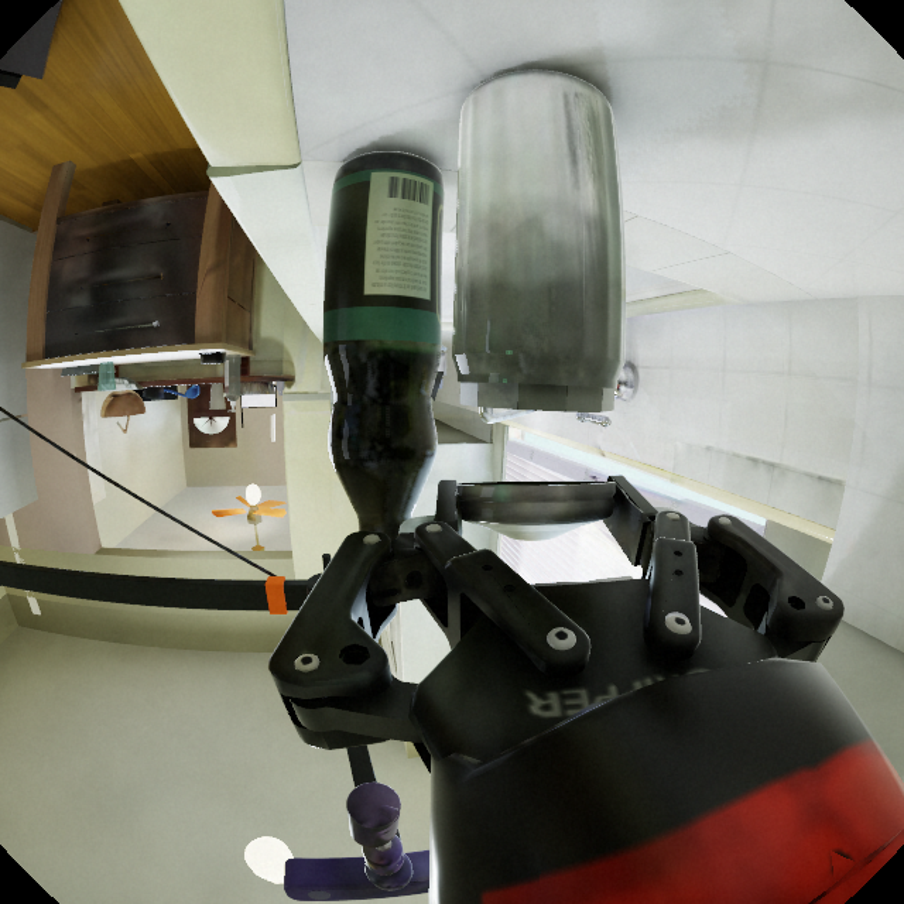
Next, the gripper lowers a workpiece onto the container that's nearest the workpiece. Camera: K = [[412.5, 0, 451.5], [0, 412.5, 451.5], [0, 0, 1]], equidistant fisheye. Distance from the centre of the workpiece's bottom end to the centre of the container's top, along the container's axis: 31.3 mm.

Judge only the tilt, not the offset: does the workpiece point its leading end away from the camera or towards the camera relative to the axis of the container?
away
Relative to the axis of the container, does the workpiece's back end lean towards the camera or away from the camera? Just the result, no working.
towards
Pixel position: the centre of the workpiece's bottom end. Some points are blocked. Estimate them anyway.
(533, 483)
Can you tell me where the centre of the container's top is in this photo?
(536, 406)
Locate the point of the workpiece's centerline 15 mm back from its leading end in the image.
(533, 519)
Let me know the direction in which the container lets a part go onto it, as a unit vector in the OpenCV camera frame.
[0.03, -0.98, -0.18]
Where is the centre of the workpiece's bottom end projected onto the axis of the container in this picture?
(531, 482)
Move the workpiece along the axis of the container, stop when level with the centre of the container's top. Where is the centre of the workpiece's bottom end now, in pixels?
(537, 406)
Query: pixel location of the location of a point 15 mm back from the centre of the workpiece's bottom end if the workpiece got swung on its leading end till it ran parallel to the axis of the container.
(530, 517)
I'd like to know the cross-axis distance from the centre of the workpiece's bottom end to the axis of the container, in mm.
0.6
